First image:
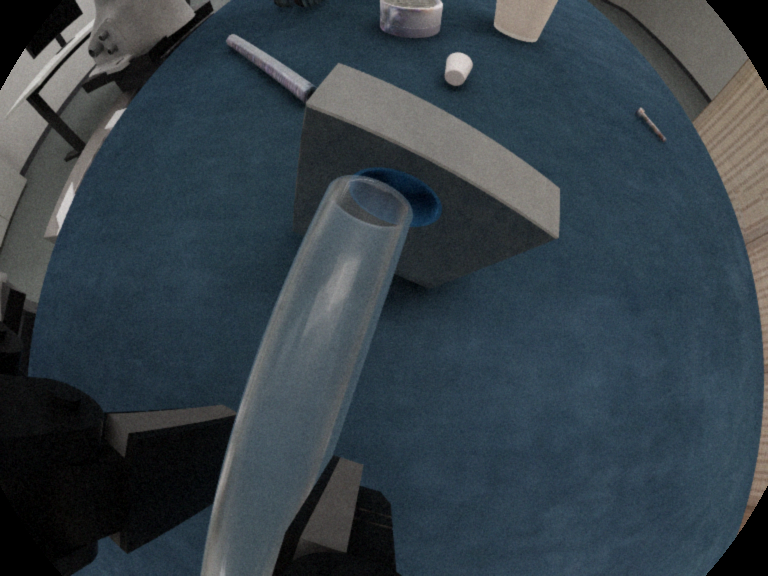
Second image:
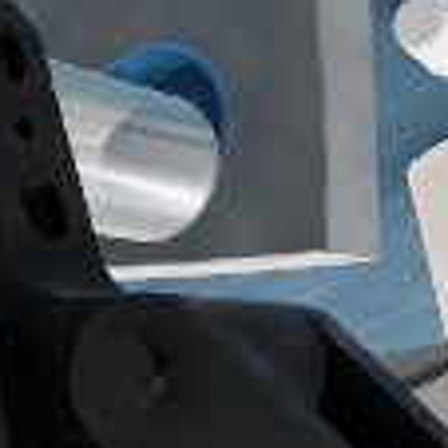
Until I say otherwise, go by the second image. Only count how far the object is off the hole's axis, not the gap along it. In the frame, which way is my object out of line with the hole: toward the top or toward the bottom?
bottom
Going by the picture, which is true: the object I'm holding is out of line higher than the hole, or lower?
lower
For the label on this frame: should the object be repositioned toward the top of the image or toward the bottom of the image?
Top
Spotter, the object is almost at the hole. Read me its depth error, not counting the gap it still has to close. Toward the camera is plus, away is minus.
+8.5 mm
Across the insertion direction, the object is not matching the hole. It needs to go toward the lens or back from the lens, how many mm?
Back from the lens, 8.5 mm.
